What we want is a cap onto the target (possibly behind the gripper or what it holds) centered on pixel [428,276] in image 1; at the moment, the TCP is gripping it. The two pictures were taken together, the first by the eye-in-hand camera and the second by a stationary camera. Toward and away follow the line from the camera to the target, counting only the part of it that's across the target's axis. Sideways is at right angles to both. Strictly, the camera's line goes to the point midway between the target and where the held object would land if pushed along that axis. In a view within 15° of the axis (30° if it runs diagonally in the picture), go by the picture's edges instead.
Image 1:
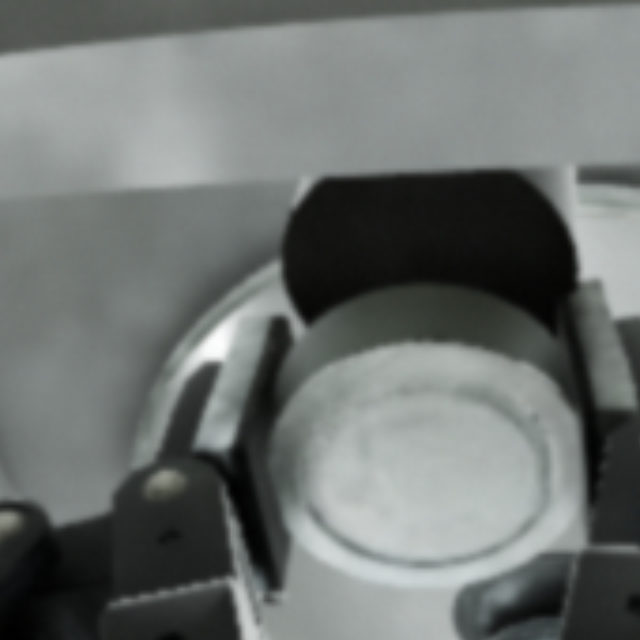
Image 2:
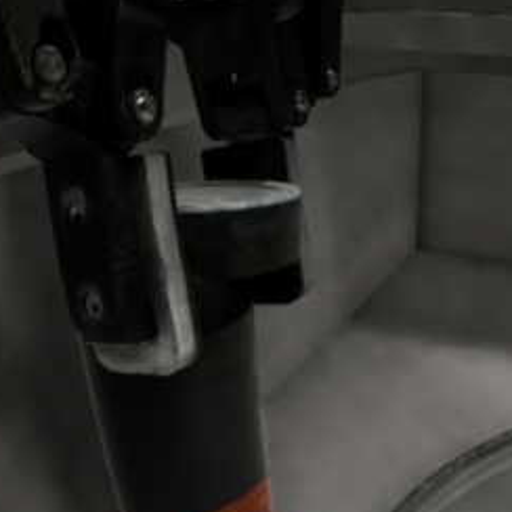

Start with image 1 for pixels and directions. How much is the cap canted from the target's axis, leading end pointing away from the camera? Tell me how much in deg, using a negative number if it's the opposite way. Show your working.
Leading end at [425, 413]
10 mm back along its center line: [427, 463]
If it were straight, that would be at [418, 468]
The difference has a component of 5.4 px nearer to the camera
At about 5.43 px/mm, that's 5.4 / 5.43 = 1.0 mm
Its back end leans asin(1.0 / 10) = 6° that way, so its leading end points further from the camera
=> +6

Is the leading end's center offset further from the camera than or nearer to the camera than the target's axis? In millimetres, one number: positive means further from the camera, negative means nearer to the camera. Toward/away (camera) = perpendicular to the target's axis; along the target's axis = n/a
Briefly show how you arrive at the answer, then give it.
Image 1: leading end at [425, 413], target at [428, 276]
Image 2: leading end at [204, 256], target at [163, 300]
Let g be the gap along the axis, d the offset away from image 1's camera, and s the offset to the right in image 1
s ≈ 2.0 mm
In image 1 it looks 17.9 mm out along the axis: 0.6 g + 0.8 d - 0.01 s = 17.9
In image 2 it looks 7.9 mm out along the axis: 0.92 g - 0.32 d + 0.24 s = 7.9
Solving: g = 12.6 mm, d = 13.0 mm
=> +13.0

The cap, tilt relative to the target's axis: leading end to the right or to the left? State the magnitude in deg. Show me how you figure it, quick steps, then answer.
Leading end at [425, 413]
10 mm back along its center line: [427, 463]
If it were straight, that would be at [418, 468]
The difference has a component of 7.7 px to the right
At about 8.01 px/mm, that's 7.7 / 8.01 = 1.0 mm
Its back end leans asin(1.0 / 10) = 6° that way, so its leading end points to the left
=> Left, 6 degrees
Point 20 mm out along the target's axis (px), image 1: [414, 377]
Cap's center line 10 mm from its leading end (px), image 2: [201, 206]
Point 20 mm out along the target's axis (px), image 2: [154, 212]
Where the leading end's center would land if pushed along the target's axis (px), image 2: [209, 313]
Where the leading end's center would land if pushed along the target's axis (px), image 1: [433, 350]

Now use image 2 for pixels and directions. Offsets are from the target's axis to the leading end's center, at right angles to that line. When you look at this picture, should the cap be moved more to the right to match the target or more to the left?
left

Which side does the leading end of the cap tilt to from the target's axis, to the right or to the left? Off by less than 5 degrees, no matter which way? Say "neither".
neither
